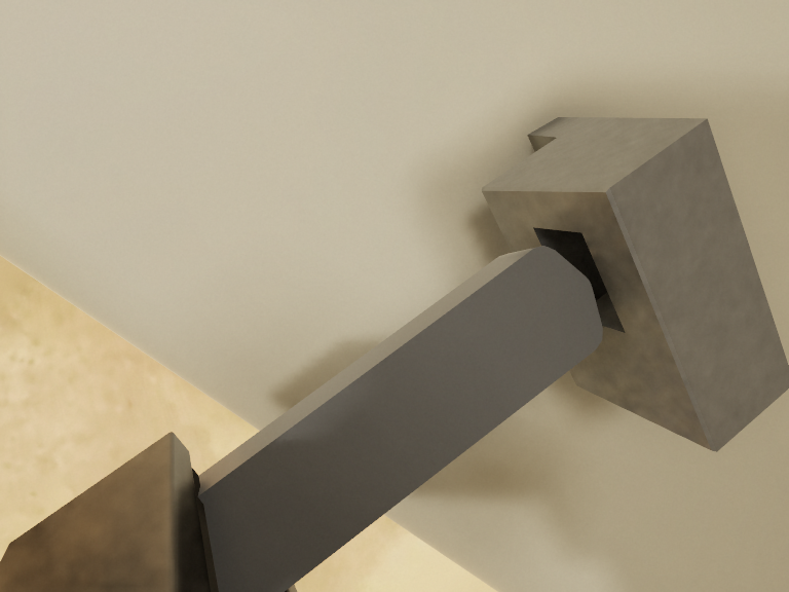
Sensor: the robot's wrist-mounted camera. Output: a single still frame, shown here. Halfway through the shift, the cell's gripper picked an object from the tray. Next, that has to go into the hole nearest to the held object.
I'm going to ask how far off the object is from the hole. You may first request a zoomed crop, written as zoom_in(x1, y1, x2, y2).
zoom_in(250, 100, 720, 570)
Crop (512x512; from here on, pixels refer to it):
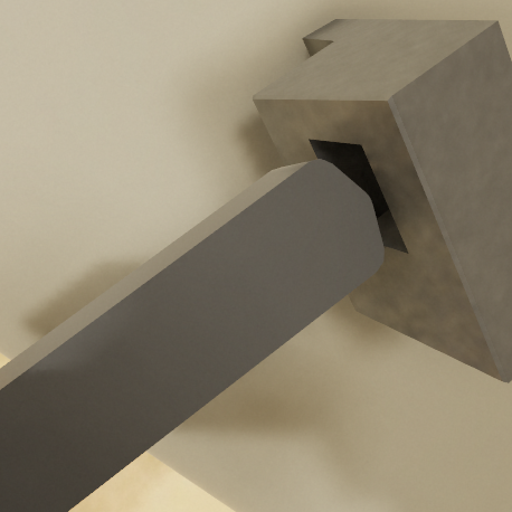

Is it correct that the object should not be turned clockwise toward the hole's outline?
No

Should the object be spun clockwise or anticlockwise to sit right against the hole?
clockwise

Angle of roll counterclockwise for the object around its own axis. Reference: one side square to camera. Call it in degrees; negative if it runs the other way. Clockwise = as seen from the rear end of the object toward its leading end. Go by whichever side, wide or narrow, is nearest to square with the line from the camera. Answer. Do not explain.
-16.0

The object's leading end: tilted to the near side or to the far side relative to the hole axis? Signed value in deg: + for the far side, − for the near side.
0.3

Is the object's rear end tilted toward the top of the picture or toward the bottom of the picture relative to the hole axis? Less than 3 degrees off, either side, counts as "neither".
neither

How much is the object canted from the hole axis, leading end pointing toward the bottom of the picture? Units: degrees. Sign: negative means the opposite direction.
-0.4

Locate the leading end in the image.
[346, 199]

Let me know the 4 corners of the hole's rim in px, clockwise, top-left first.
[308, 139], [361, 144], [408, 253], [353, 236]

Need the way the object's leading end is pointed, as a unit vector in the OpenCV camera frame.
[0.80, -0.56, 0.22]

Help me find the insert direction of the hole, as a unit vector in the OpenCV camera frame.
[0.80, -0.56, 0.21]

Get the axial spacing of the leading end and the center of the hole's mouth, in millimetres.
2.6 mm

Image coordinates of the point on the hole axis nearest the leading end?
[344, 204]

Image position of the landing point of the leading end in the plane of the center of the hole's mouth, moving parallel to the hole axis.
[360, 189]
